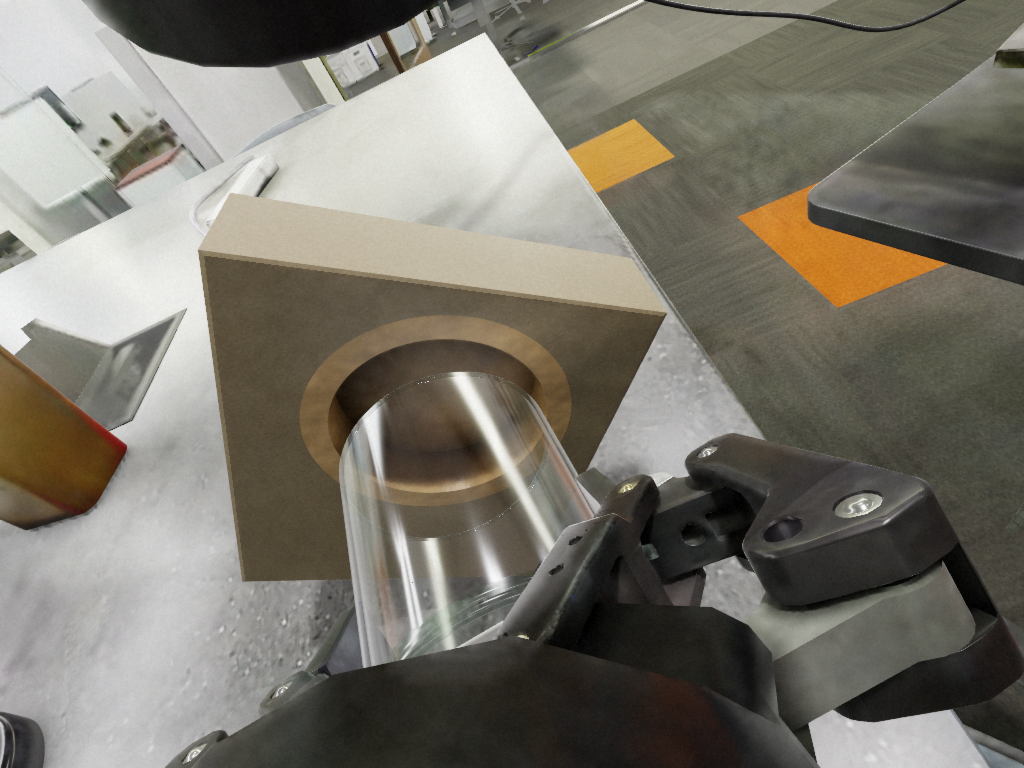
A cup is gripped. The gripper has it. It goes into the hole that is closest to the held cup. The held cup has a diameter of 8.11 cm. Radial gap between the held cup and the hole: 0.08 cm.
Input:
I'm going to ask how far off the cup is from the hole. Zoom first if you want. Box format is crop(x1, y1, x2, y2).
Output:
crop(170, 150, 740, 720)
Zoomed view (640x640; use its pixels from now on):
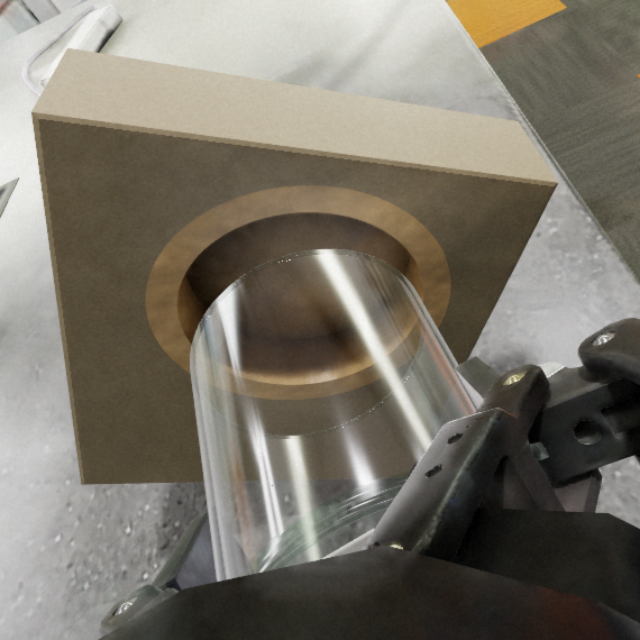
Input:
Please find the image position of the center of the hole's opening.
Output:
[305, 309]
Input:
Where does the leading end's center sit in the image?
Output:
[313, 349]
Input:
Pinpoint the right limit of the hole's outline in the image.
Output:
[424, 297]
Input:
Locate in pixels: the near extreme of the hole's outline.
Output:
[296, 212]
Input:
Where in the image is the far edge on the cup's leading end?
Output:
[323, 431]
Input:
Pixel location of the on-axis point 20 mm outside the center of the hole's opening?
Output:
[309, 355]
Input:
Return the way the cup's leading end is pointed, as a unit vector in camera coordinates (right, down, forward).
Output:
[-0.31, -0.51, 0.80]
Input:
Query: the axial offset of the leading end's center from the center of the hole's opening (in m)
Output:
0.0089
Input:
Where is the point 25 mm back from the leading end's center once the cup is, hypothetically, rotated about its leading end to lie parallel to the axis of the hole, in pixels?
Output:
[319, 411]
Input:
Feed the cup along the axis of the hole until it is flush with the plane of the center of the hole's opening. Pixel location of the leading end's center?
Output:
[311, 330]
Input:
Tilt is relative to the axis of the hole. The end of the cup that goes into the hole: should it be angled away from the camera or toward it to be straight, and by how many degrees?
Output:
Toward the camera, 10°
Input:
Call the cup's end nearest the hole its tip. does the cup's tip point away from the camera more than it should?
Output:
yes
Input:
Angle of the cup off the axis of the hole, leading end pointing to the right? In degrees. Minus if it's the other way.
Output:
-9
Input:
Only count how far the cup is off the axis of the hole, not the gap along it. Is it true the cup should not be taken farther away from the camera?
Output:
Yes
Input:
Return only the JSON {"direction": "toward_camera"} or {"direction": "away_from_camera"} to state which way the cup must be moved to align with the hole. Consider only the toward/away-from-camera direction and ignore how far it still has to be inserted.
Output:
{"direction": "toward_camera"}
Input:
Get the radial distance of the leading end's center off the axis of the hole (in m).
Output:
0.0111
